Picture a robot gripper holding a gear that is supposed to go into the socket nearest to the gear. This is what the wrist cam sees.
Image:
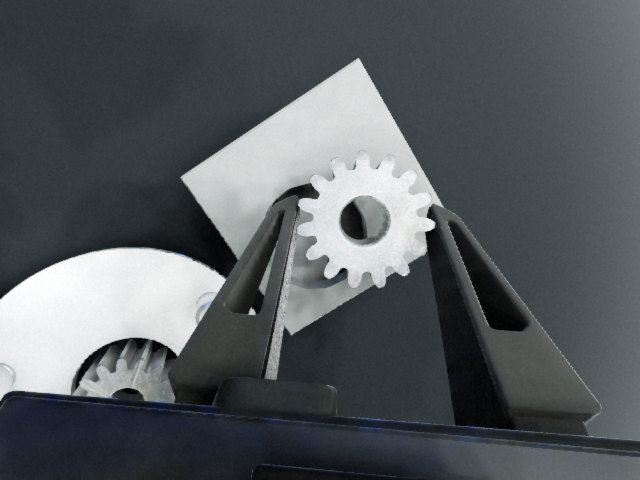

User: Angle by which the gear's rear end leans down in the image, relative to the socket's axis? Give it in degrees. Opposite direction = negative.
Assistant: -6
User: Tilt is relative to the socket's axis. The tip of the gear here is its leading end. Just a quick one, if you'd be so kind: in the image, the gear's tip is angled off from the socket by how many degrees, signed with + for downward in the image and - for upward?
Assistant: +6°
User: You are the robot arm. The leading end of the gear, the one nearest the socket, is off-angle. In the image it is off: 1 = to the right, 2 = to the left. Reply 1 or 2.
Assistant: 1
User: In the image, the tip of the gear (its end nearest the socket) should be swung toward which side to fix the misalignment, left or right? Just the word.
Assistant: left
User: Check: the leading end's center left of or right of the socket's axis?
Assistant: right
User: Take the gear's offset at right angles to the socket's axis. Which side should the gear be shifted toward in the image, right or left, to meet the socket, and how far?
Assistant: Left, 17.1 mm
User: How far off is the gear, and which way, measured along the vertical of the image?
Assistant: 9.4 mm toward the top
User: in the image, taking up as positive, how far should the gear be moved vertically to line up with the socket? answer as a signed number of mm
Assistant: -9.4 mm
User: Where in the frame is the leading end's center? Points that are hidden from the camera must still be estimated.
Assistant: (360, 219)
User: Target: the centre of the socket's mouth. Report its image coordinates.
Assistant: (314, 237)
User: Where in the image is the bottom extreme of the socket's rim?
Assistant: (314, 289)
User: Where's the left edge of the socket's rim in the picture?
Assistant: (260, 237)
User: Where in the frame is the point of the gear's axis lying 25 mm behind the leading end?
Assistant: (364, 220)
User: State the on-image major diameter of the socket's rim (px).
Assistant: 107 px
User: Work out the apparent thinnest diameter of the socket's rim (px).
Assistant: 105 px
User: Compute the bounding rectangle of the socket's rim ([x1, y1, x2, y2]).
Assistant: [260, 183, 366, 288]
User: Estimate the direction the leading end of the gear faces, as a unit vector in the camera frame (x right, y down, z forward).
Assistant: [0.06, -0.07, 1.00]
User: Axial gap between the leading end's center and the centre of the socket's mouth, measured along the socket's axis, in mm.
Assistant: Unclear from nearly end-on: probably 13 to 29 mm. A side view would help.
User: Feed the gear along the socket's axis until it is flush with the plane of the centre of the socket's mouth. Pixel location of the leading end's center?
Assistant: (354, 215)
